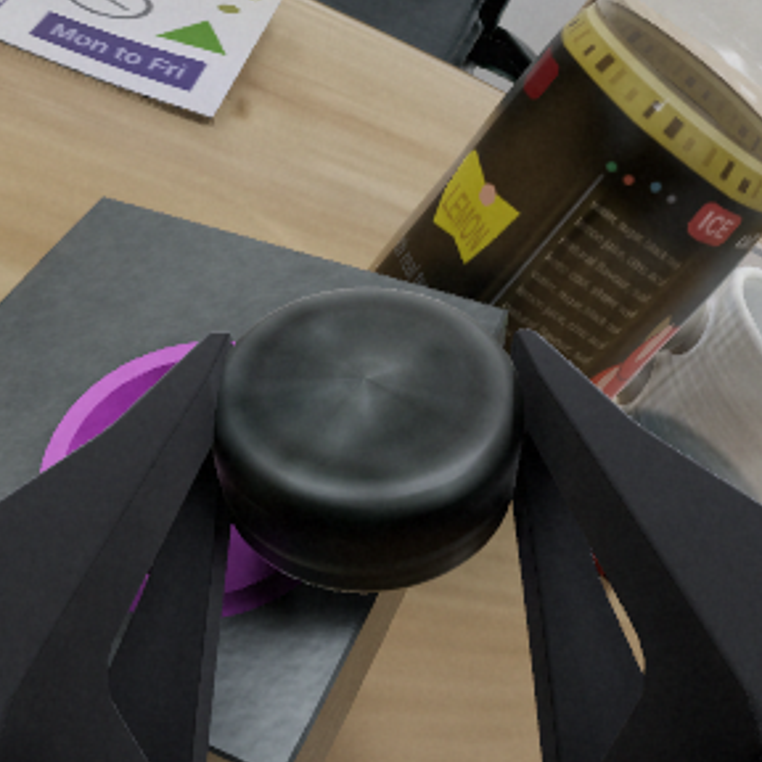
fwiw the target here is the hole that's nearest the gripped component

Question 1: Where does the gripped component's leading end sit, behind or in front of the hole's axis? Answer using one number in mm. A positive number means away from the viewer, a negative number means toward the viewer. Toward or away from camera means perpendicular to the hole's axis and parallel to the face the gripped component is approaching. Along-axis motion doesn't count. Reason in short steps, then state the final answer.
Leading end at (367, 467), hole at (197, 466)
Gap along the axis ≈ 10.8 mm
Pushed straight in, it lands at (369, 505)
Its miss has a component of 72.5 px toward the viewer
Scale that way ≈ 5.37 px/mm
Offset = 72.5 / 5.37 = 13.5 mm
Answer: -13.5
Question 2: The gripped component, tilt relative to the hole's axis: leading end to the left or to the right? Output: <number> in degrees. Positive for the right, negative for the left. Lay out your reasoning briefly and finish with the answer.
Leading end at (367, 467)
10 mm back along its center line: (366, 421)
If it were straight, that would be at (365, 426)
The difference has a component of 2.6 px to the right
At about 7.48 px/mm, that's 2.6 / 7.48 = 0.3 mm
Its tail end leans asin(0.3 / 10) = 2° that way, so its leading end points to the left
Answer: -2
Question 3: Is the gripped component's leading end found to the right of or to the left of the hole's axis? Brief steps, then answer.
Leading end at (367, 467), hole at (197, 466)
Gap along the axis ≈ 10.8 mm
Pushed straight in, it lands at (369, 505)
Its miss has a component of 160.8 px to the right
Scale that way ≈ 6.41 px/mm
Offset = 160.8 / 6.41 = 25.1 mm
Answer: right
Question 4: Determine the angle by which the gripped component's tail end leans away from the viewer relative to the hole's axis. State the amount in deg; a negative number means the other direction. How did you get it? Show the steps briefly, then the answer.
Leading end at (367, 467)
10 mm back along its center line: (366, 421)
If it were straight, that would be at (365, 426)
The difference has a component of 4.8 px away from the viewer
At about 6.11 px/mm, that's 4.8 / 6.11 = 0.8 mm
Its tail end leans asin(0.8 / 10) = 5° that way, so its leading end points toward the viewer
Answer: 5
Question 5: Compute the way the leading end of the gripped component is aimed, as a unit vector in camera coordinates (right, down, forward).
[0.01, 0.78, 0.63]
